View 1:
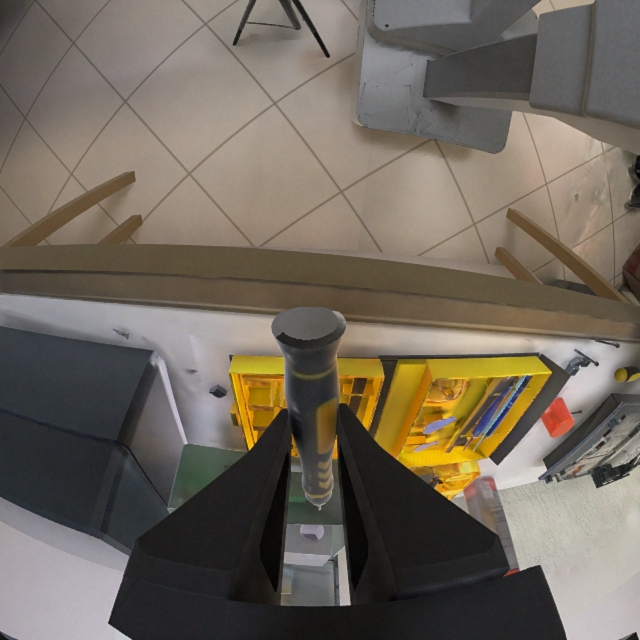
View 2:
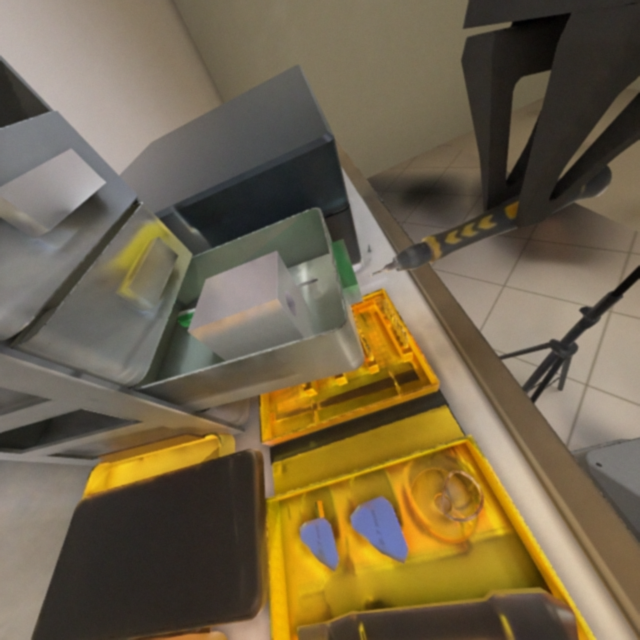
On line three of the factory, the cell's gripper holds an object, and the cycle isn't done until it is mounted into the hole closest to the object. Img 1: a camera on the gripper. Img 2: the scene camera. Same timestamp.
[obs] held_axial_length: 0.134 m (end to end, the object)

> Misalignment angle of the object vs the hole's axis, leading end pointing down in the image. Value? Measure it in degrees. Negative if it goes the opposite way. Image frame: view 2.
3.4
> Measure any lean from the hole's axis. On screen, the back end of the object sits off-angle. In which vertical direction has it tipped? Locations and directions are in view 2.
Up
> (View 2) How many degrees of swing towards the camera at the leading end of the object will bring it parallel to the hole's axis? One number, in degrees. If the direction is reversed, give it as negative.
-7.1
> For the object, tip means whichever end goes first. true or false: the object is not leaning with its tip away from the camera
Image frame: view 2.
true
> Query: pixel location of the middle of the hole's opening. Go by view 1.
x=312, y=530
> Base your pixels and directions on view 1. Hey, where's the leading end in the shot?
x=319, y=509
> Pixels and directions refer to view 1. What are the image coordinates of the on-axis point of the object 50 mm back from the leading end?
x=317, y=471
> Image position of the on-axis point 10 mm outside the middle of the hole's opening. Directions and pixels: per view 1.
x=313, y=526
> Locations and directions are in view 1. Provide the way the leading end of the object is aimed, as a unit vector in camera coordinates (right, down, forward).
[0.02, 0.82, 0.58]
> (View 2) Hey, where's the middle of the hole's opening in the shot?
x=291, y=303
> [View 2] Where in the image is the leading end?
x=369, y=276
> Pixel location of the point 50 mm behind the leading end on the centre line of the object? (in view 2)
x=449, y=241
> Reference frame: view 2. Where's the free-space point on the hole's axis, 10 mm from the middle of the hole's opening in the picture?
x=306, y=298
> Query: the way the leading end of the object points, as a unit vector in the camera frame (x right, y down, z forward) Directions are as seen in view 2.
[-0.92, 0.39, 0.05]
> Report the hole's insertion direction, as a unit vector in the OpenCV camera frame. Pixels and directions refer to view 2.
[-0.94, 0.32, 0.16]
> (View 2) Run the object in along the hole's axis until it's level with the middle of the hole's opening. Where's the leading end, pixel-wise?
x=291, y=303
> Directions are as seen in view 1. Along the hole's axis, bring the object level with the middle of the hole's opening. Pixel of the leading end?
x=311, y=529
